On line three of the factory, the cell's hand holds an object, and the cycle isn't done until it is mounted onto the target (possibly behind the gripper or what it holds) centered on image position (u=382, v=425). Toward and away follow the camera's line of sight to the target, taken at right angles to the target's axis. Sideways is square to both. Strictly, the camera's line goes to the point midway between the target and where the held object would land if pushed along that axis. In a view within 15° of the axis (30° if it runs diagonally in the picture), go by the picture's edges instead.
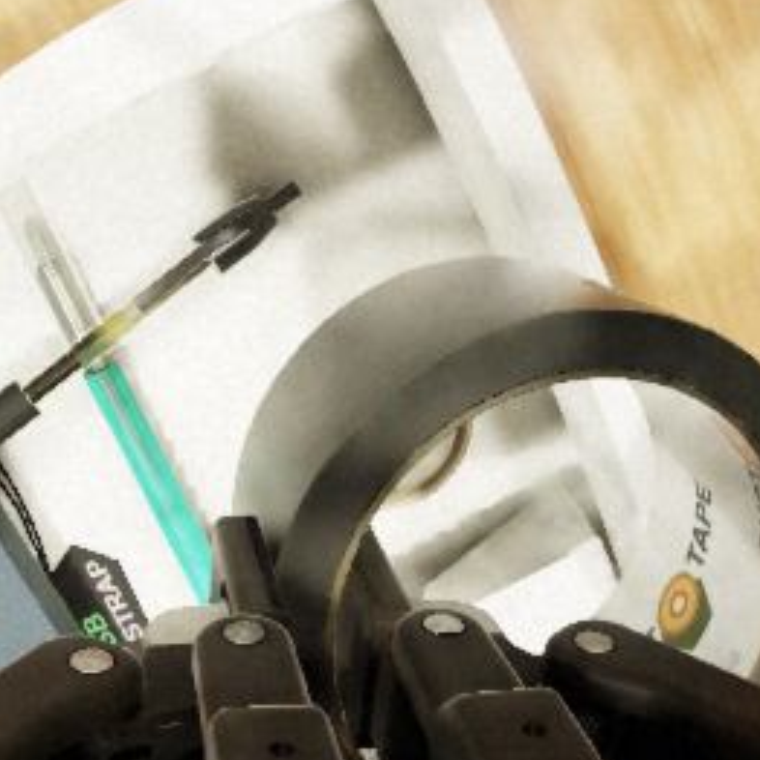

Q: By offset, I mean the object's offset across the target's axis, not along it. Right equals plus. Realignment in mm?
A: -12 mm
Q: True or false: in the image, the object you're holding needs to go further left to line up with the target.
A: True
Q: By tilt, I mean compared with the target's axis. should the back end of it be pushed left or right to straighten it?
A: left
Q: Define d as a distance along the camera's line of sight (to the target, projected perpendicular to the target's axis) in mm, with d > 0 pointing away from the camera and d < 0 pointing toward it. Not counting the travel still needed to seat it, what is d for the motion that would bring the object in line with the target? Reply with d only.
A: 4
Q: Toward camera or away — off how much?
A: 4 mm toward the camera.
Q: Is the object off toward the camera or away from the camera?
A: toward the camera
